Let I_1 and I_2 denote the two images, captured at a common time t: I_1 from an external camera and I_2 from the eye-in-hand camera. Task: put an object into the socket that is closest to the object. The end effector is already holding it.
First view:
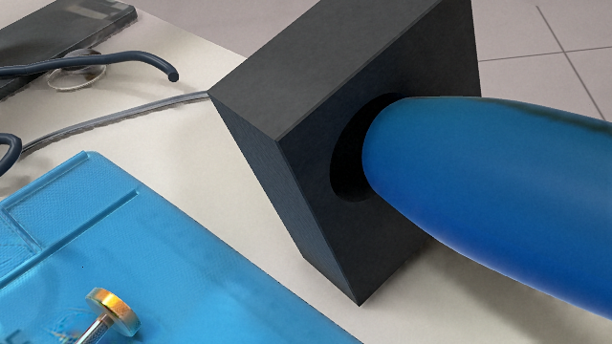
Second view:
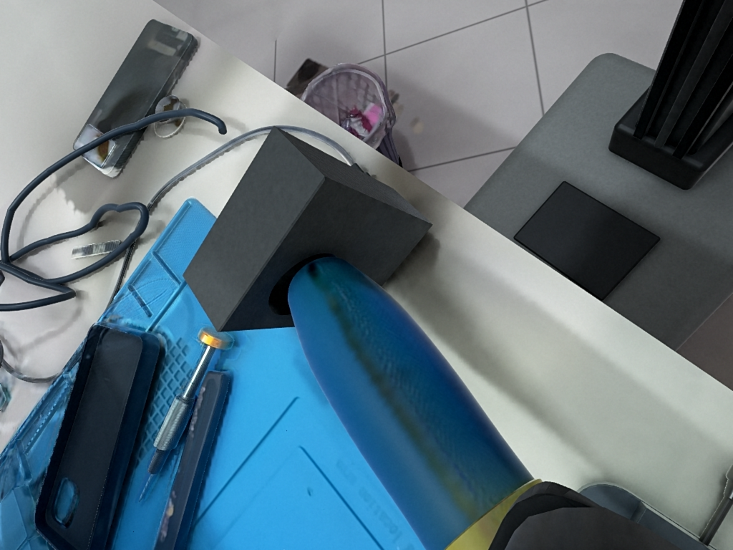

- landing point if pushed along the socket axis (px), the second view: x=314, y=277
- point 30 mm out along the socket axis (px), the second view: x=347, y=336
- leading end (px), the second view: x=318, y=282
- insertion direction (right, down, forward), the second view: [-0.61, -0.67, 0.43]

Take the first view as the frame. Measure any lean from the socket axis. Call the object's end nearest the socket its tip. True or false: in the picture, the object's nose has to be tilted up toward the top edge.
True

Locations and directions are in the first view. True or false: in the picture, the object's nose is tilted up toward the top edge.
False

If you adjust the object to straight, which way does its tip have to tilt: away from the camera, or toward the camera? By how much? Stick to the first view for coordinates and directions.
Toward the camera, 11 degrees

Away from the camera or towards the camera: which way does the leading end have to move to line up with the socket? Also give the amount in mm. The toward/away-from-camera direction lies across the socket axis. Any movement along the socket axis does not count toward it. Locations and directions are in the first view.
towards, 3.2 mm

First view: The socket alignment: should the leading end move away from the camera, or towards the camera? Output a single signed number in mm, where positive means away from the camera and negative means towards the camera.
-3.2
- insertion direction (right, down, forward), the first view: [-0.63, -0.46, 0.63]
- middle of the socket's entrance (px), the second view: x=306, y=285
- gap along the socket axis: 3.4 mm
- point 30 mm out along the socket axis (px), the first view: x=454, y=198
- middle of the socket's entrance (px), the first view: x=375, y=149
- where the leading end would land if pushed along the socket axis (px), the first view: x=387, y=141
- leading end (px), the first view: x=395, y=146
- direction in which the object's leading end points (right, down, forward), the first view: [-0.58, -0.27, 0.77]
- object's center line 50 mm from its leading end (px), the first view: x=545, y=197
